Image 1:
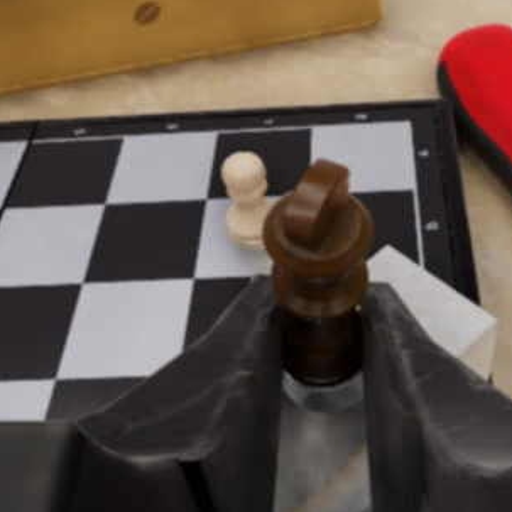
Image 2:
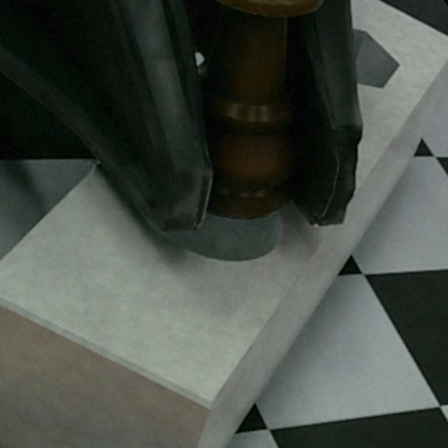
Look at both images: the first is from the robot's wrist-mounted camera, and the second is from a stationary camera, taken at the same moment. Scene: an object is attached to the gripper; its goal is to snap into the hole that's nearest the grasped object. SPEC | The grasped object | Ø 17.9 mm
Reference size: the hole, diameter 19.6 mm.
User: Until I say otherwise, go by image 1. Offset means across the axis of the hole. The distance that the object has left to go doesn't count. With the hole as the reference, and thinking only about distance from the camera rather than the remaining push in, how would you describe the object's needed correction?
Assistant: Closer to the camera
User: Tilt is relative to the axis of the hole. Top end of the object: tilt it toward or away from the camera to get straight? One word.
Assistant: away
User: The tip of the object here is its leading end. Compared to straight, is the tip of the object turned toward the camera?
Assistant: No
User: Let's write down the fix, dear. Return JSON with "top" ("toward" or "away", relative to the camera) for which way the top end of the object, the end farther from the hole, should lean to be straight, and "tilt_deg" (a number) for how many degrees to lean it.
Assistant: {"top": "away", "tilt_deg": 9}
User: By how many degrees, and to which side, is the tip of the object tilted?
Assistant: 3° to the left
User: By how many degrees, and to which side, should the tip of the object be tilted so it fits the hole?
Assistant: 3° to the right
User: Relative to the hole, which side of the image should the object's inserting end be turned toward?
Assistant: Right
